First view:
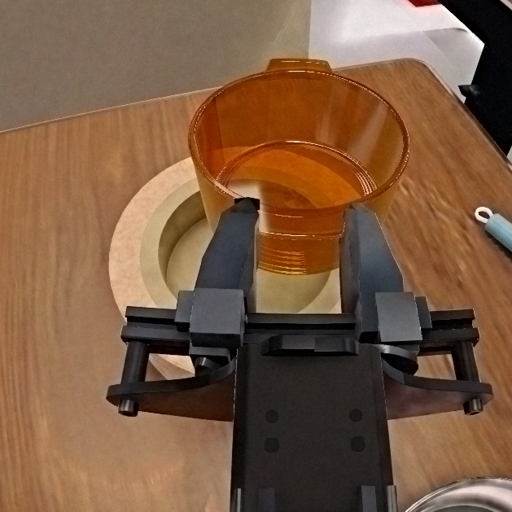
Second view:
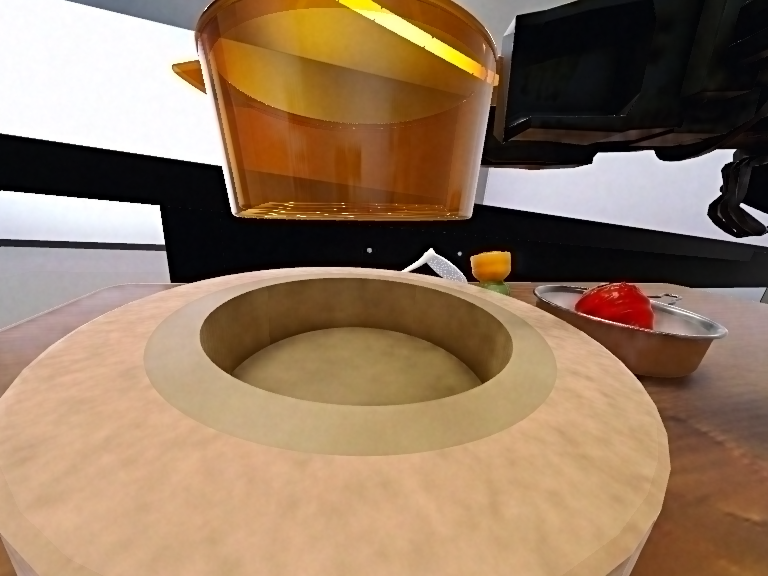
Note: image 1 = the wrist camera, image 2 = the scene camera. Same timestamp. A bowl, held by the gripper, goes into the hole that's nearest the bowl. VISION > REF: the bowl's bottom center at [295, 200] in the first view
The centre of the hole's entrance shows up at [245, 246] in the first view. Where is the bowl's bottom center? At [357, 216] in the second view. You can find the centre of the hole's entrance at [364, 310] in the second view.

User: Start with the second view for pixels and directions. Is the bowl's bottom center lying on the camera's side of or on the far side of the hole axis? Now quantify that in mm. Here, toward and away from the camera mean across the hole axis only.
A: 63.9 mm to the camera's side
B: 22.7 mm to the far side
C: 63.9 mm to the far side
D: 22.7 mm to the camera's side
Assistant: B
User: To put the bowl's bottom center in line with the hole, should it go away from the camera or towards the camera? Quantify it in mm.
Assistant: 22.7 mm towards
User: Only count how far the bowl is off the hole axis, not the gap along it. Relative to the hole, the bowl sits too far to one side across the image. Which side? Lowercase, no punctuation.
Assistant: left
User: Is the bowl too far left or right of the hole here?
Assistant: left
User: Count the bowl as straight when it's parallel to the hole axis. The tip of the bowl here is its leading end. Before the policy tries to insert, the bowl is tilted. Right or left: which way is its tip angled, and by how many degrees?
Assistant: Right, 4 degrees
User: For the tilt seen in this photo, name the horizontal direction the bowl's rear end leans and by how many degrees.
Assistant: Left, 4°
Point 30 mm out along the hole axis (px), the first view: [243, 207]
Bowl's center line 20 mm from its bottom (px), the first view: [297, 167]
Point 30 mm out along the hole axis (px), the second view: [370, 208]
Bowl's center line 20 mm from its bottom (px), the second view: [356, 155]
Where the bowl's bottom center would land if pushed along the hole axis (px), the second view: [353, 289]
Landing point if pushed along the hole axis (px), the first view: [292, 235]
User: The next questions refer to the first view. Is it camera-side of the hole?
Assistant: No.
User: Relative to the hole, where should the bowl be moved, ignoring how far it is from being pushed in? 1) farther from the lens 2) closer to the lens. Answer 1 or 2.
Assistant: 2
